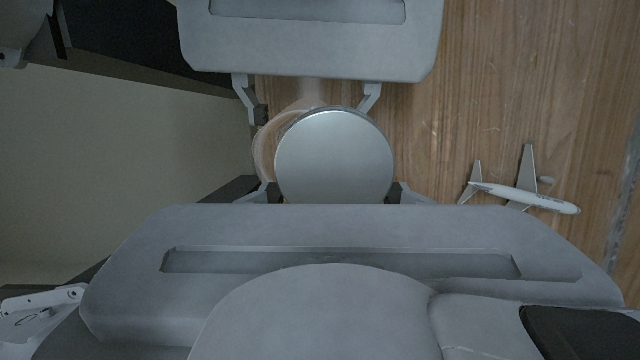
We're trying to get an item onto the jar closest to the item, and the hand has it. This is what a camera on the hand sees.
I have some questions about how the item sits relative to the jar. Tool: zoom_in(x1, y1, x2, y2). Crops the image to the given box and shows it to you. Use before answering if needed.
zoom_in(200, 60, 470, 330)
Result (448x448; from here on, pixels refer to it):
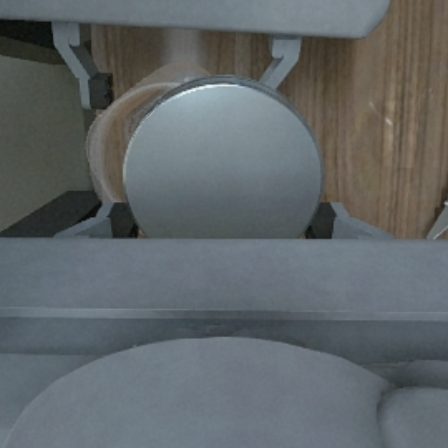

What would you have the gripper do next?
Tilt the item's rear end 9° up in the image, pivoting on its leading end. Shift the item 2.70 cm left. Then guide it straight on.

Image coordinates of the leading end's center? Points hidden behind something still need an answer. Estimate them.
[222, 173]

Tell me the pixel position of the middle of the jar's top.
[166, 165]

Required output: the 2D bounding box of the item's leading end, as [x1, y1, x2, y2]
[127, 75, 318, 255]

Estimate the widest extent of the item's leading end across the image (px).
191 px

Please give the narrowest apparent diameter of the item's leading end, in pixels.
180 px

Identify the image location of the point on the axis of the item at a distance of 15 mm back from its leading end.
[221, 185]

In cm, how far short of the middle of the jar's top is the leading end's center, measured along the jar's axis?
Can't tell exactly from nearly end-on: probably 0.70 to 2.80 cm. A look from the side would settle it.

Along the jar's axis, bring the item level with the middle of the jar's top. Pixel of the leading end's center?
[222, 166]

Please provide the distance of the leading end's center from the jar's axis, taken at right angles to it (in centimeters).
2.70 cm
